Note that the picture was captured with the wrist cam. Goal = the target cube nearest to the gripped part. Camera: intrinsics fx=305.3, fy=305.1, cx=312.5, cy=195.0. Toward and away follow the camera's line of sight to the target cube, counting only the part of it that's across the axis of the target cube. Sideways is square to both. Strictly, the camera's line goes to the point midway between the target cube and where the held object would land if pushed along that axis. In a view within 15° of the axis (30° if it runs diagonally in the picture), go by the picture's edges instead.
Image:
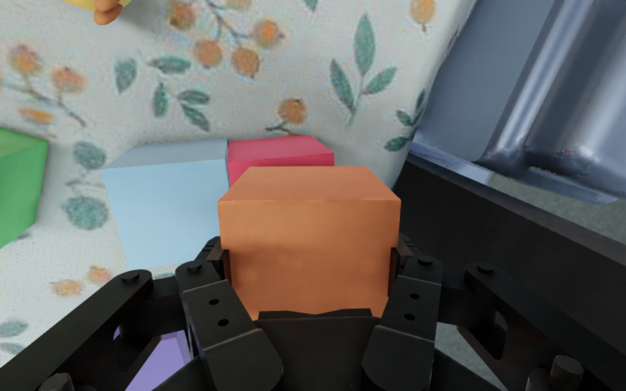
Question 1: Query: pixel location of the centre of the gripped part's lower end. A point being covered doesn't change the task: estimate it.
[308, 220]

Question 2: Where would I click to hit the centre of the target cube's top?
[286, 206]

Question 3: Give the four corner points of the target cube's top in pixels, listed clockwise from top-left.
[226, 161], [335, 152], [335, 243], [240, 258]

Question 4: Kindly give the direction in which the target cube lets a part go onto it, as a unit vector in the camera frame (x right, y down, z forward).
[-0.24, -0.35, 0.90]

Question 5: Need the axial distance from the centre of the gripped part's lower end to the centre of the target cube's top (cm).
2.46 cm

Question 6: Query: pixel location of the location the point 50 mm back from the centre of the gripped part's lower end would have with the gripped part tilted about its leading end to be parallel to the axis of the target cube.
[331, 265]

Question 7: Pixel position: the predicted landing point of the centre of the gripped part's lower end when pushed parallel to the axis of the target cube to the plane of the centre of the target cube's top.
[300, 206]

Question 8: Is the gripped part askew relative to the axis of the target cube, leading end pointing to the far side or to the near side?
Far side

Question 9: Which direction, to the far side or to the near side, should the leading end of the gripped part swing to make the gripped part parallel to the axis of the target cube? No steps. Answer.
Near side

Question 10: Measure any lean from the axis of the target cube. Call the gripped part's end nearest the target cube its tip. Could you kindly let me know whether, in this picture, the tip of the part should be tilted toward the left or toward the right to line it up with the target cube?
The tip should be tilted toward the left.

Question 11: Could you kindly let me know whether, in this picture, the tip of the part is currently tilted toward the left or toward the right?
The tip is tilted toward the right.

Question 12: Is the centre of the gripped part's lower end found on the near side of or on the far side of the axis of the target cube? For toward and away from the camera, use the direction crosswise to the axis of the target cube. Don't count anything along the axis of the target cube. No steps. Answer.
Far side

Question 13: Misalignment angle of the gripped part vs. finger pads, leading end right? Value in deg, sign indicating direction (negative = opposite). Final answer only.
1

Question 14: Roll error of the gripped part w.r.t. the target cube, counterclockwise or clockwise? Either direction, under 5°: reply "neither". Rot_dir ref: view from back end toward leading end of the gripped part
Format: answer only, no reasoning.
neither

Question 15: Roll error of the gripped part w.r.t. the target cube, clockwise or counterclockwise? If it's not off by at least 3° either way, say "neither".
neither
